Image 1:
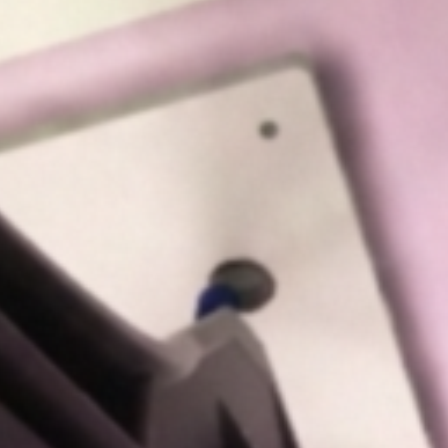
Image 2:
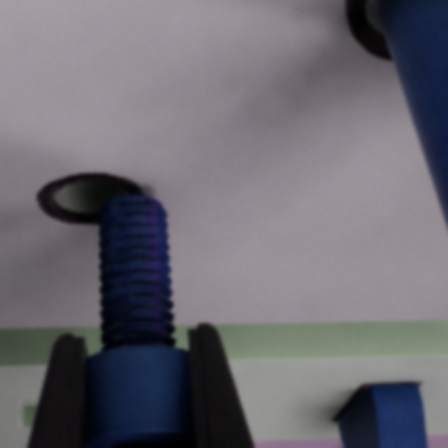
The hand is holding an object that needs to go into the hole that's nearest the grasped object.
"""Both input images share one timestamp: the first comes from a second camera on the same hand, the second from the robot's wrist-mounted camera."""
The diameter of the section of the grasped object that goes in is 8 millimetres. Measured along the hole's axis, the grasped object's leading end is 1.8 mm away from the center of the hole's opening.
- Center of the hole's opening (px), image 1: [241, 286]
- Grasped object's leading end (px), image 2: [132, 210]
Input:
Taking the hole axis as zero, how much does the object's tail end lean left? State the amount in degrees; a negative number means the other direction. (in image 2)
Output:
0.4
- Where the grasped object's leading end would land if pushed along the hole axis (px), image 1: [219, 296]
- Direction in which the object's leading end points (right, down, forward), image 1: [0.05, -0.34, 0.94]
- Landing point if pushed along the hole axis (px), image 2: [131, 196]
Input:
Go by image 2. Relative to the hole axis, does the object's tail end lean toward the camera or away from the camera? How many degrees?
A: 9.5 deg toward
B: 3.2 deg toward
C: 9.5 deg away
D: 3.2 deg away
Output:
D
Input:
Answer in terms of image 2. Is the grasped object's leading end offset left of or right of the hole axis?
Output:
Right
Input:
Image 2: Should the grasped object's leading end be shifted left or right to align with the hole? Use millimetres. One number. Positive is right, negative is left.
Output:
-4.8
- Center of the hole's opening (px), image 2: [91, 200]
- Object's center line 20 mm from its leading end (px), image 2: [140, 394]
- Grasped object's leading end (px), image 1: [219, 301]
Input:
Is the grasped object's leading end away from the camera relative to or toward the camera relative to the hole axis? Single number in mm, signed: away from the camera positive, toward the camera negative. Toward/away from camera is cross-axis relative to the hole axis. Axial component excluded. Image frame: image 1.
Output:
2.7
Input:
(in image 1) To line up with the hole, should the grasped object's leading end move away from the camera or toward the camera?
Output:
Toward
